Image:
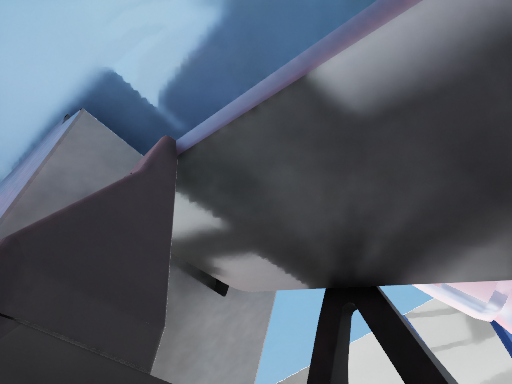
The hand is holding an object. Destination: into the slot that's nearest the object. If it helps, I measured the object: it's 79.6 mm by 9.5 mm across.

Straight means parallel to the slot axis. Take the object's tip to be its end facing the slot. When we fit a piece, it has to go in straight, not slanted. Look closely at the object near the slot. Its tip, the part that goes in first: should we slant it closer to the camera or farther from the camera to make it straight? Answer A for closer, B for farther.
A

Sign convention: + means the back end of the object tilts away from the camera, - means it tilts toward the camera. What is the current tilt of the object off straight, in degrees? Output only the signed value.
-10
